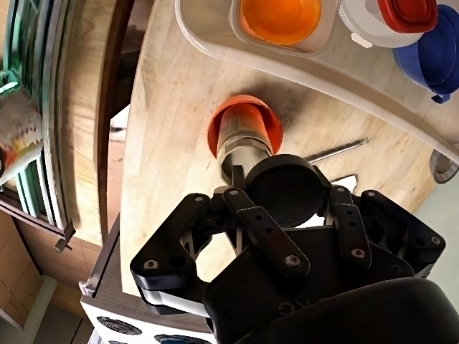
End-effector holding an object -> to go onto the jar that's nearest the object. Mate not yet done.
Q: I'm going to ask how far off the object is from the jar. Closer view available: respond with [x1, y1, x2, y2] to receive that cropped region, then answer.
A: [160, 70, 340, 250]
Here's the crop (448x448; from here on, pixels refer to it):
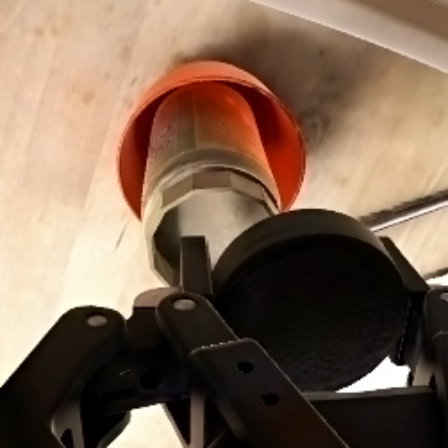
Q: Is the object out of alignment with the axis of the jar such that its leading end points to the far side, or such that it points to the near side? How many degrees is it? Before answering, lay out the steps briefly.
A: If it were straight, the object would be seen about 39° from end-on
It's seen about 35° from end-on
Its rear end leans 39 - 35 = 4° to the near side, so its leading end points to the far side
So: 4° to the far side
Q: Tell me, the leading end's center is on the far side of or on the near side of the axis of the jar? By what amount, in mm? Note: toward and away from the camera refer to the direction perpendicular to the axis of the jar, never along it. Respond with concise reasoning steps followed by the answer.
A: Leading end at (300, 292), jar at (216, 249)
Gap along the axis ≈ 31.7 mm
Pushed straight on, it lands at (281, 229)
Its miss has a component of 4.9 px to the near side
Scale that way ≈ 2.79 px/mm
Offset = 4.9 / 2.79 = 1.8 mm
So: 1.8 mm to the near side
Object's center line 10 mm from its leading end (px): (308, 315)
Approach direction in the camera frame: [0.00, -0.54, 0.84]
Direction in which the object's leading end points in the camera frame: [0.00, -0.48, 0.88]
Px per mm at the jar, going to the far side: 2.8
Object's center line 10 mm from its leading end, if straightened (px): (308, 317)
